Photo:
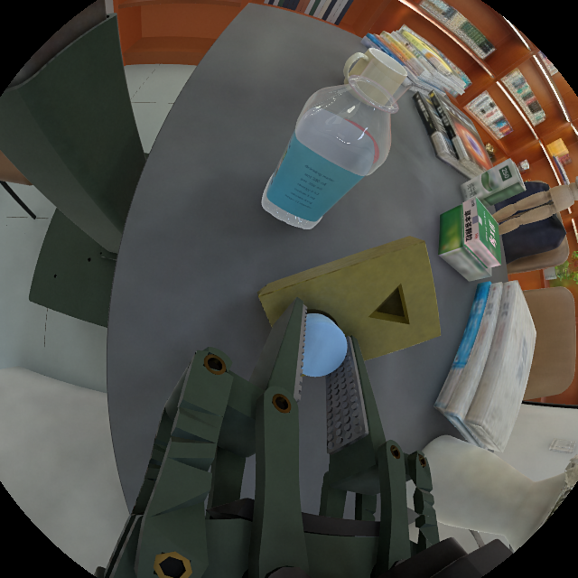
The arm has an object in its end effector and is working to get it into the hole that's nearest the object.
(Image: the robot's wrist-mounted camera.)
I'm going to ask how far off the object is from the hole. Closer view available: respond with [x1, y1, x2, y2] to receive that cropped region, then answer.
[270, 280, 370, 380]
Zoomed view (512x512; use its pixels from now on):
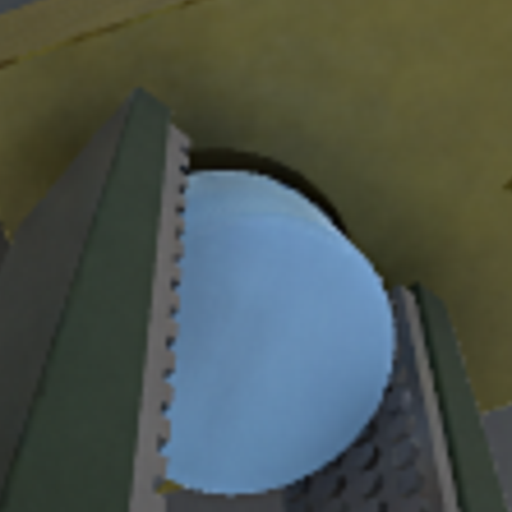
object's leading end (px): (215, 303)
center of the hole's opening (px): (219, 272)
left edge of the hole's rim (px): (87, 254)
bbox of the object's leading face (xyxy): [77, 169, 346, 428]
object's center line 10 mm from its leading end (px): (233, 333)
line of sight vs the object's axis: 22.2 degrees
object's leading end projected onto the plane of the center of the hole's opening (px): (219, 273)
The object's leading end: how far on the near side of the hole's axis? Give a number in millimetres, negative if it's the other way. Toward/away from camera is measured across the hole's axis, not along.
0
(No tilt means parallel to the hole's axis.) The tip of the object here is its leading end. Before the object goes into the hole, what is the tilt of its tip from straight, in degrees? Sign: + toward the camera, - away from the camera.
-12.6°
